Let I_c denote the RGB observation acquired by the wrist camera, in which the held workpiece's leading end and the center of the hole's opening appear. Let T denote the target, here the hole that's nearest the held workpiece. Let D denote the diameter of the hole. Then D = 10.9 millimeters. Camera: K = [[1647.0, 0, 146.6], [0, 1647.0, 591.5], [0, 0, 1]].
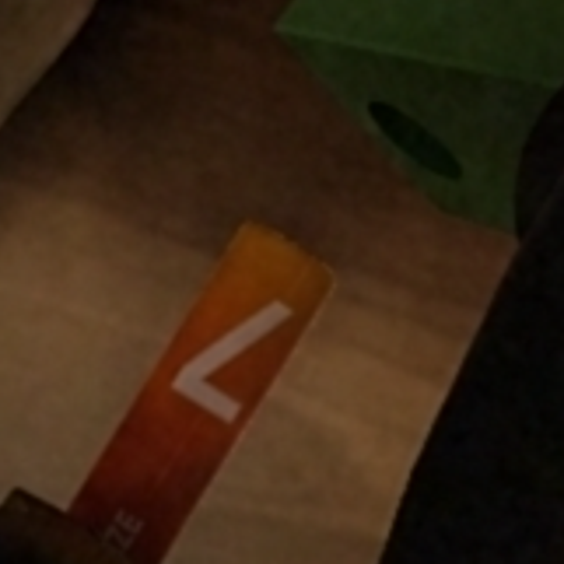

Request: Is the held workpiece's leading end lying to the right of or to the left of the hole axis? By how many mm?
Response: 3 mm left
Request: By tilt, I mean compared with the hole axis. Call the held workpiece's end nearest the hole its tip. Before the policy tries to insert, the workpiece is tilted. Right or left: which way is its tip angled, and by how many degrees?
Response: Left, 6 degrees
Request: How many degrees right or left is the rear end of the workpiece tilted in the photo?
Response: 6° right.
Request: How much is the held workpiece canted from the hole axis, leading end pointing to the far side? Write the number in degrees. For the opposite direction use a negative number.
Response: -4
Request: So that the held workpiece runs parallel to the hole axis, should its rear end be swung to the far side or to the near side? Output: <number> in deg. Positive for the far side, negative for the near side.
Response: -4
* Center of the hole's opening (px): [414, 141]
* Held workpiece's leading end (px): [292, 249]
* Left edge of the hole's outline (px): [368, 103]
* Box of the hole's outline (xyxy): [368, 101, 462, 180]
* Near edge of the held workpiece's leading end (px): [296, 244]
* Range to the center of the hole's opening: 15.9 cm
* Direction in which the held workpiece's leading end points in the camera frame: [0.53, -0.84, -0.12]
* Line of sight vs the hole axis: 75°
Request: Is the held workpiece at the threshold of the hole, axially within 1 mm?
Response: No
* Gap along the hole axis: 15 mm
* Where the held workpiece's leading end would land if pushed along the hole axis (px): [395, 118]
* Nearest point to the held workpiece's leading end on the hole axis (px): [313, 269]
